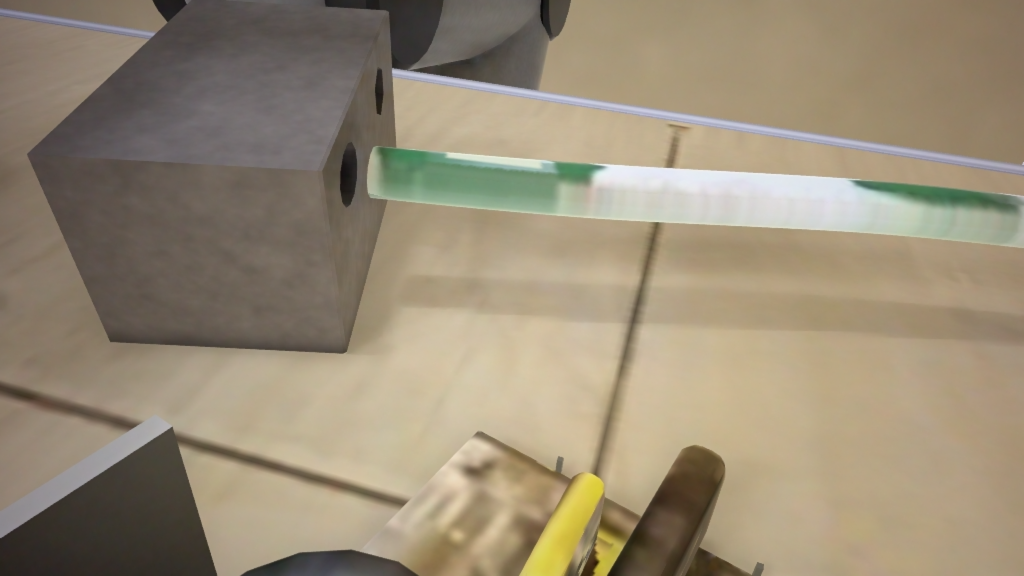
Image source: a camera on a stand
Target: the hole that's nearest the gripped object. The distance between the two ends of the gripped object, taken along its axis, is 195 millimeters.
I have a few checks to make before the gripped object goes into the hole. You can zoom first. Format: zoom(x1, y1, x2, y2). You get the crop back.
zoom(260, 20, 590, 350)
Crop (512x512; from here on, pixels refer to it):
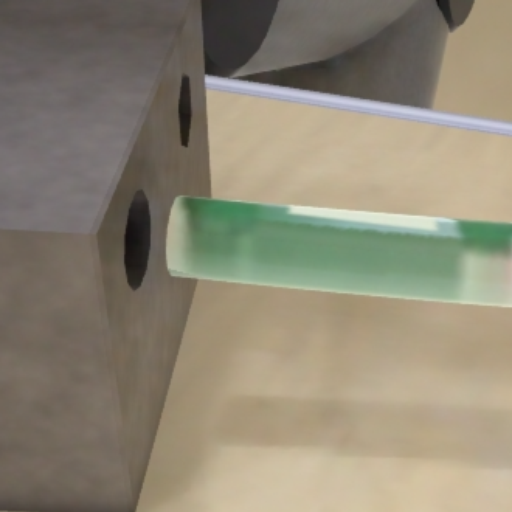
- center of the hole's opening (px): (138, 240)
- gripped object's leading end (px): (175, 235)
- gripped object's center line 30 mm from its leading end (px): (435, 257)
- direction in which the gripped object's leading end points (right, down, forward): [-1.00, -0.08, -0.03]
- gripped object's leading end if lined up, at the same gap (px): (166, 242)
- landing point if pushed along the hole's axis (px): (148, 234)
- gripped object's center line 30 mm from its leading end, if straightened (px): (435, 250)

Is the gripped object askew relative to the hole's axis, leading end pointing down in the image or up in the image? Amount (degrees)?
up, 1°

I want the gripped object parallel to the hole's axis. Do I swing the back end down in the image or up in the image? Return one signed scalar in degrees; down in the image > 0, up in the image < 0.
-1

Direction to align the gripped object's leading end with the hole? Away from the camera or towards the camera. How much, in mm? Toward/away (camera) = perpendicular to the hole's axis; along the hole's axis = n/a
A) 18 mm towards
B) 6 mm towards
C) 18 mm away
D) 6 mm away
B

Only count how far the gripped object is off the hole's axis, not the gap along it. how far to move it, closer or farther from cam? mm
closer, 6 mm

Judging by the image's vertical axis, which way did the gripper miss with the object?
Up

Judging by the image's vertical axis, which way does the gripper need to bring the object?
Down
